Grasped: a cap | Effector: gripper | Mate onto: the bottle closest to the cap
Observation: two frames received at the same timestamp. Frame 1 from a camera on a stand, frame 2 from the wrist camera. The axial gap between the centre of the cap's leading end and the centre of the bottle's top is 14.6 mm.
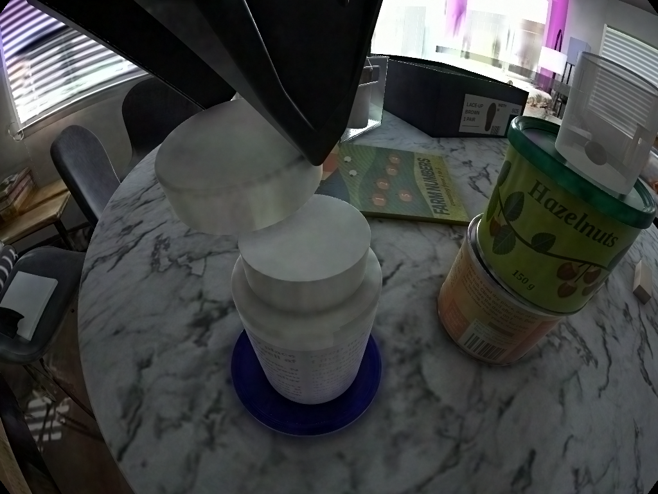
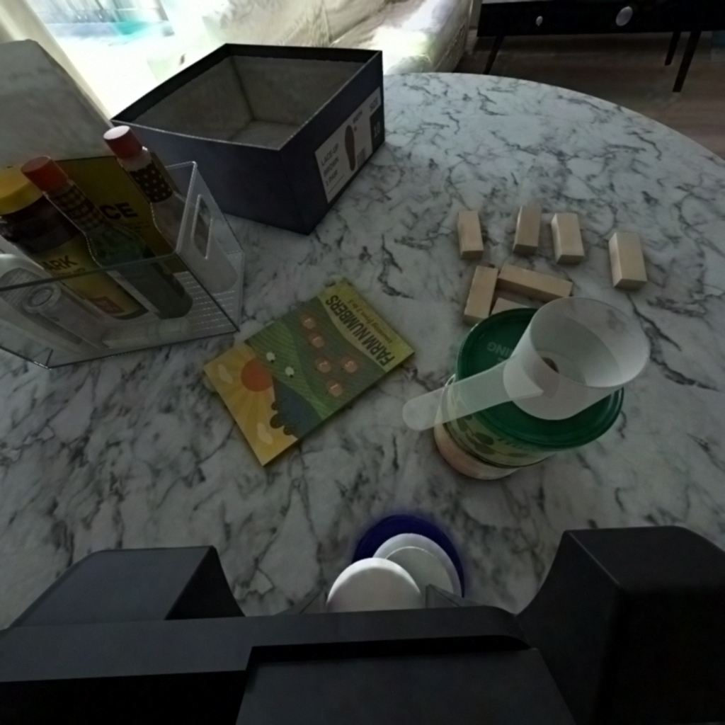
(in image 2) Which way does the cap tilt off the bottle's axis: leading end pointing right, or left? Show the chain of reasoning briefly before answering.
Leading end at [375, 616]
10 mm back along its center line: [376, 626]
If it were straight, that would be at [373, 621]
The difference has a component of 2.9 px right
At about 2.32 px/mm, that's 2.9 / 2.32 = 1.2 mm
Its rear end leans asin(1.2 / 10) = 7° that way, so its leading end points left
So: left
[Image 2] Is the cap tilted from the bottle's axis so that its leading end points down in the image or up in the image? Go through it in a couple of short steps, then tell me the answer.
Leading end at [375, 616]
10 mm back along its center line: [376, 626]
If it were straight, that would be at [373, 621]
The difference has a component of 4.8 px down in the image
At about 2.98 px/mm, that's 4.8 / 2.98 = 1.6 mm
Its rear end leans asin(1.6 / 10) = 9° that way, so its leading end points up in the image
So: up
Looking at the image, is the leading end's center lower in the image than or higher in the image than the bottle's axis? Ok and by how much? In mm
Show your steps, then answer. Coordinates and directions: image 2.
Leading end at [375, 616], bottle at [413, 594]
Gap along the axis ≈ 14.6 mm
Pushed straight on, it lands at [377, 609]
Its miss has a component of 15.7 px down in the image
Scale that way ≈ 2.48 px/mm
Offset = 15.7 / 2.48 = 6.3 mm
So: lower, 6.3 mm
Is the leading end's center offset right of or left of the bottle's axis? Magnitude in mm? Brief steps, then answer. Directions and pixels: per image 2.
Leading end at [375, 616], bottle at [413, 594]
Gap along the axis ≈ 14.6 mm
Pushed straight on, it lands at [377, 609]
Its miss has a component of 36.9 px left
Scale that way ≈ 2.0 px/mm
Offset = 36.9 / 2.0 = 18.4 mm
So: left, 18.4 mm
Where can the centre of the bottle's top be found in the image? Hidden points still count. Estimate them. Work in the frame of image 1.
[304, 229]
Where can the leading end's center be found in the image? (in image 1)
[244, 174]
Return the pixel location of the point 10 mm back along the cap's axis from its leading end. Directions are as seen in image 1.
[237, 147]
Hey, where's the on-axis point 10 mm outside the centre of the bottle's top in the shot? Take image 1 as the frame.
[302, 201]
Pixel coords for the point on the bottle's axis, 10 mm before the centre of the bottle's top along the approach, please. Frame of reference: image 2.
[414, 597]
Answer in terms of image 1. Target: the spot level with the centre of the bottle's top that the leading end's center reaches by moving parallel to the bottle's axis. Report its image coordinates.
[251, 213]
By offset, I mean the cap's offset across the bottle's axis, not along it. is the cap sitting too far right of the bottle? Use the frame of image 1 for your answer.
no
